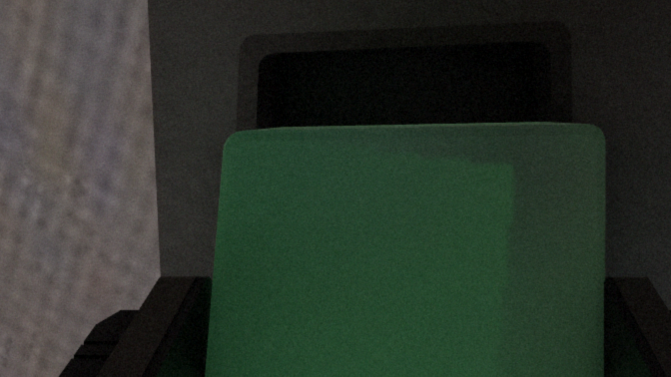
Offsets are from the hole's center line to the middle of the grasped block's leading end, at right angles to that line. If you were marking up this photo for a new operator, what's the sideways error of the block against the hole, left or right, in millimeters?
Right, 1 mm
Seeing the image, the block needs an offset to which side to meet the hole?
The left
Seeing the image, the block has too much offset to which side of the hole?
The right
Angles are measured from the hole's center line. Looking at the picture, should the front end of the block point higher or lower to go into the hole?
higher
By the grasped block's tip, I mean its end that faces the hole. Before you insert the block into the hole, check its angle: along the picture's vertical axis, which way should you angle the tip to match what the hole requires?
Up
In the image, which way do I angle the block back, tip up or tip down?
Tip up
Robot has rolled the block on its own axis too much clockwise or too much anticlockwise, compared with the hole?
clockwise
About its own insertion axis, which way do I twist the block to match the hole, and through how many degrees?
Counterclockwise, through 2 degrees.
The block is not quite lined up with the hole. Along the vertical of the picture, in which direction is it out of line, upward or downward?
Downward
